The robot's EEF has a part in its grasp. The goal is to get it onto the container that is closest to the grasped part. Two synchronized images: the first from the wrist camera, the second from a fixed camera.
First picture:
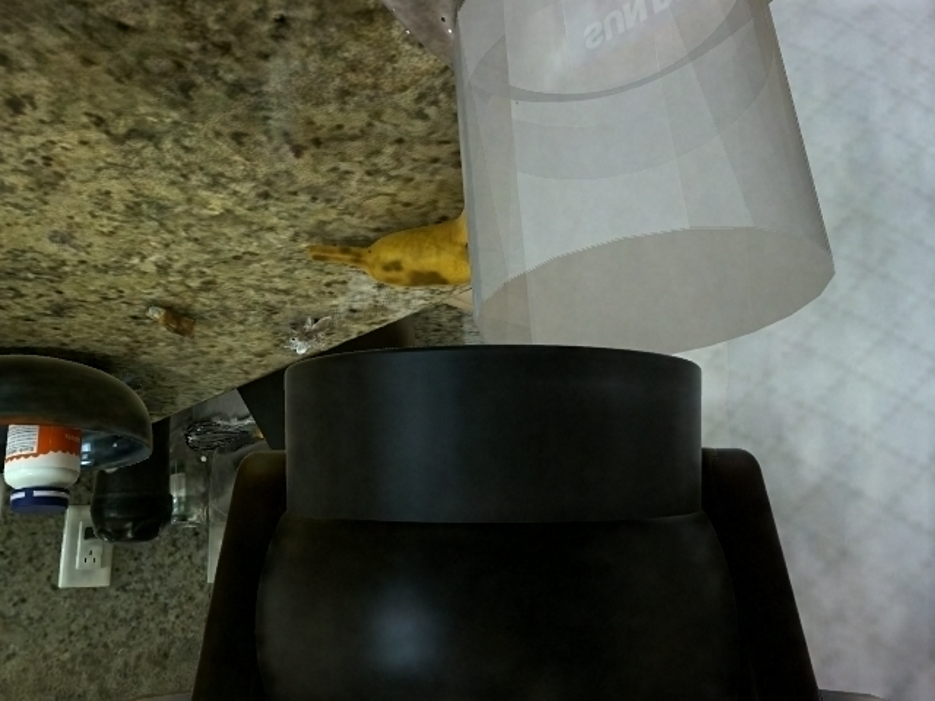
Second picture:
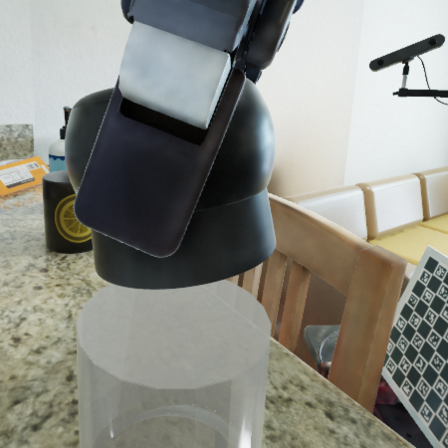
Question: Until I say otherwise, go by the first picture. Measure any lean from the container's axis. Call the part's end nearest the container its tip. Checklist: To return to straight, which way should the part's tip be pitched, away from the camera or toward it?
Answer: The tip should be pitched 9° away from the camera.

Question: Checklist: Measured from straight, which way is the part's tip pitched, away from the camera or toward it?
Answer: The tip is pitched 9° toward the camera.

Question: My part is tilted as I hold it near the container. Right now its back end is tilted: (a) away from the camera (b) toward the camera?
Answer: a

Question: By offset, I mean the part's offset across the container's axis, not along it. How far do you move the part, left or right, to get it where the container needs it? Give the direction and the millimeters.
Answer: 19.3 mm right

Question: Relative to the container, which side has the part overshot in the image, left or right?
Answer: Left

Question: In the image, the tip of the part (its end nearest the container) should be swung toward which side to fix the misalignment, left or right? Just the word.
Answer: left
